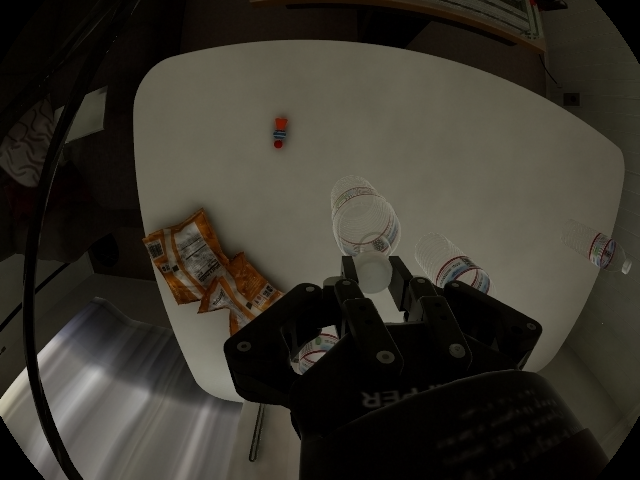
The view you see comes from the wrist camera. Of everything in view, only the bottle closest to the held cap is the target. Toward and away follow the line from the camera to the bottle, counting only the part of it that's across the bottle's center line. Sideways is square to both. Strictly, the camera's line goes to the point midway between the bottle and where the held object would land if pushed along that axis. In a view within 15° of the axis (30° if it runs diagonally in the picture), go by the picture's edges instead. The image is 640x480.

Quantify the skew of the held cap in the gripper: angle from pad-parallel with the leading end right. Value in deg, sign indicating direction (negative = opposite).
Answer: -0.2
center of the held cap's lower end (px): (369, 269)
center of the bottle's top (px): (377, 254)
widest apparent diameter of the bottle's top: 30 px
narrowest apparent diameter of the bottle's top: 26 px
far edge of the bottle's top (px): (382, 266)
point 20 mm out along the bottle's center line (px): (383, 266)
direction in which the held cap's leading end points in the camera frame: [0.01, -0.33, 0.94]
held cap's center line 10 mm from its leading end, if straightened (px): (372, 276)
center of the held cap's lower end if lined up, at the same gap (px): (383, 265)
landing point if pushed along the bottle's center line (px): (365, 257)
